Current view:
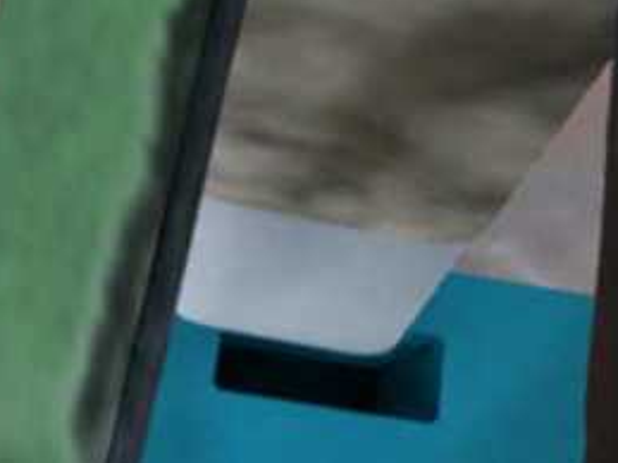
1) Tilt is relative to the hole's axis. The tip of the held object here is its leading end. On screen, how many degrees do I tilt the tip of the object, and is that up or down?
6°, up

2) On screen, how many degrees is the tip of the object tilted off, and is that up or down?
6°, down

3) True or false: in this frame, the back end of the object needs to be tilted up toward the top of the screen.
False

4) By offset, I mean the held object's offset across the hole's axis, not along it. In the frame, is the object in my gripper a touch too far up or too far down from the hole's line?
up

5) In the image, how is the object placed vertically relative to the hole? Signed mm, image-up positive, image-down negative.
+5.5 mm

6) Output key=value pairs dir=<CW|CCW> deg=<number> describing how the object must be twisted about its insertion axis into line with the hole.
dir=CCW deg=2

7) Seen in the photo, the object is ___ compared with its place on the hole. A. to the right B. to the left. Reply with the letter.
B

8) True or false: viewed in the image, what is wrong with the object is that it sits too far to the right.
False

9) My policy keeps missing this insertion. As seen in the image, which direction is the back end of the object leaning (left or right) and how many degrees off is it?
Left, 3 degrees

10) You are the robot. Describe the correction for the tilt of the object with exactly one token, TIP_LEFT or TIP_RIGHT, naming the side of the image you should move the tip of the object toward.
TIP_LEFT

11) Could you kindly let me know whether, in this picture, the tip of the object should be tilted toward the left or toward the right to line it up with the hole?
The tip should be tilted toward the left.
